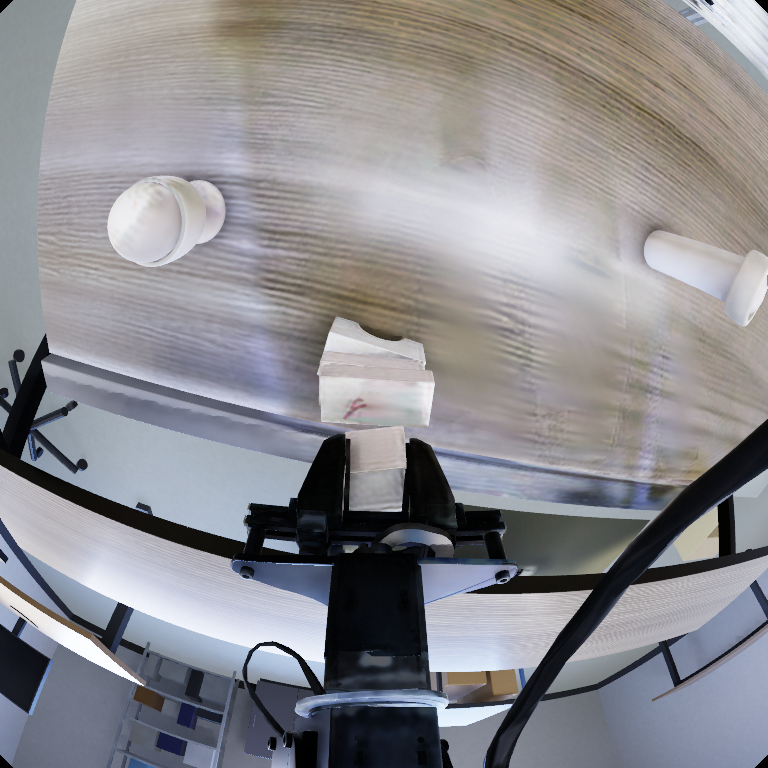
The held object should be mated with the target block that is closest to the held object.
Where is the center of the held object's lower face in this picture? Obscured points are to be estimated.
(377, 450)

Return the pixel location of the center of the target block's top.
(375, 403)

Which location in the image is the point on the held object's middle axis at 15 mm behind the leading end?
(377, 471)

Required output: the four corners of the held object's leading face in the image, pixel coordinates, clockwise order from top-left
(344, 431), (403, 424), (408, 467), (354, 472)

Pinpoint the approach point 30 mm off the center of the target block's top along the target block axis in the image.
(373, 438)

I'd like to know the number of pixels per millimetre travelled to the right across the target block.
1.9

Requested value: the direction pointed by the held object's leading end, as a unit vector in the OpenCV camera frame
[-0.01, -0.51, 0.86]

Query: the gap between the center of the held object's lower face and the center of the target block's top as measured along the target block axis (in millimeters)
23

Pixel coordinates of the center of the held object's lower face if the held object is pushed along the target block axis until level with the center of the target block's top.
(379, 424)

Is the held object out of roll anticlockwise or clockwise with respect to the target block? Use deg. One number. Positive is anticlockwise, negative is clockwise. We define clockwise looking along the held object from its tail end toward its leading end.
11

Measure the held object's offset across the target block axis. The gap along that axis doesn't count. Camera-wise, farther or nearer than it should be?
Farther

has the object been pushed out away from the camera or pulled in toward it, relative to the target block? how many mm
pushed out away from the camera, 13 mm

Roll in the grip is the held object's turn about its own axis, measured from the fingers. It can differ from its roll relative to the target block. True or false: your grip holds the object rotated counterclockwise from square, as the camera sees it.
True

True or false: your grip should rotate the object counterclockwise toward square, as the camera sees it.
False

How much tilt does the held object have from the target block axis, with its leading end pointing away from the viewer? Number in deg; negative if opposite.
-1

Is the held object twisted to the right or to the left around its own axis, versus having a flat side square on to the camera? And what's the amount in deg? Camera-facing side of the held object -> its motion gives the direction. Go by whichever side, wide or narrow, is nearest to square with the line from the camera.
9° left
